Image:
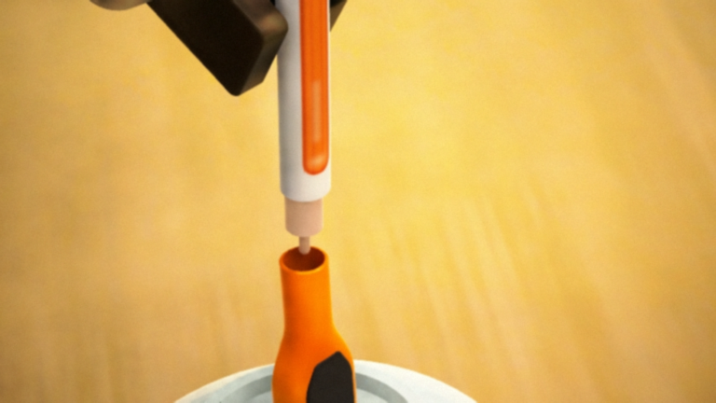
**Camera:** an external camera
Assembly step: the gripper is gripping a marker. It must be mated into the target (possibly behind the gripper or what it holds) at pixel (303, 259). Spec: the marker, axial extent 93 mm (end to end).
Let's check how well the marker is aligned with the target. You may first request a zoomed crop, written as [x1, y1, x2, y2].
[230, 100, 430, 300]
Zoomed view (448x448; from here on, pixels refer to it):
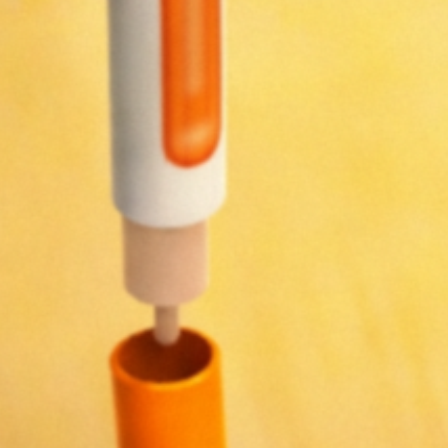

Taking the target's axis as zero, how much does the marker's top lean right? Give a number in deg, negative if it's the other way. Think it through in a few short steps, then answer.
Bottom at [167, 342]
30 mm back along its center line: [161, 79]
If it were straight, that would be at [146, 68]
The difference has a component of 14.2 px right
At about 11.25 px/mm, that's 14.2 / 11.25 = 1.3 mm
Its top leans asin(1.3 / 30) = 2° that way, so its bottom points left
Final answer: 2

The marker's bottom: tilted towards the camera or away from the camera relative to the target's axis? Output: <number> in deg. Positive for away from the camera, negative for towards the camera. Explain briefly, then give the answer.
If it were straight, the marker would be seen about 55° from end-on
It's seen about 52° from end-on
Its top leans 55 - 52 = 3° towards the camera, so its bottom points away from the camera
Final answer: 3

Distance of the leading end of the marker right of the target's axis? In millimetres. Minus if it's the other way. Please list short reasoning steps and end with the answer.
Bottom at [167, 342], target at [165, 355]
Gap along the axis ≈ 1.4 mm
Pushed straight in, it lands at [168, 354]
Its miss has a component of 3.0 px right
Scale that way ≈ 10.83 px/mm
Offset = 3.0 / 10.83 = 0.3 mm
Final answer: 0.3
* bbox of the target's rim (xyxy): [117, 328, 212, 383]
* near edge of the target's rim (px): [167, 383]
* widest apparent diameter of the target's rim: 96 px
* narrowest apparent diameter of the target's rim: 55 px
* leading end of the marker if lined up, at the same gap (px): [164, 343]
